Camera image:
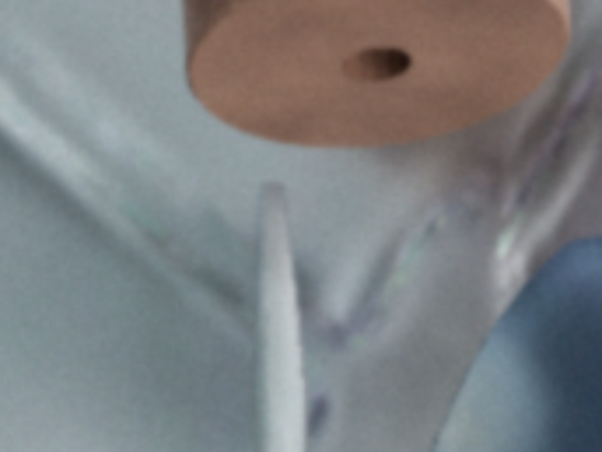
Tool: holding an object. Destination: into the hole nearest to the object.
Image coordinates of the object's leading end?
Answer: (271, 187)
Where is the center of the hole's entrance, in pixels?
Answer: (376, 65)
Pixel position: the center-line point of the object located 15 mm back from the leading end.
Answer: (275, 314)
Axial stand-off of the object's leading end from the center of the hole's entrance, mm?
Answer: 9.1 mm
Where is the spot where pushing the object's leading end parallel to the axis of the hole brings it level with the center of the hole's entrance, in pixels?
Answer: (267, 109)
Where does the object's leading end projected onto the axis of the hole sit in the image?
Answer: (380, 147)
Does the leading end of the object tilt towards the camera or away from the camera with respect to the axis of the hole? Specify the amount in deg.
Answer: 4° away
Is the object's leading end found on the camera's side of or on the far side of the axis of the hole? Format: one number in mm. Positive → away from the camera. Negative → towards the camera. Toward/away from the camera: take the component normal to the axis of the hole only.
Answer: 7.8
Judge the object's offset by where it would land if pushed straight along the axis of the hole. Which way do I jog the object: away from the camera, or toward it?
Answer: toward
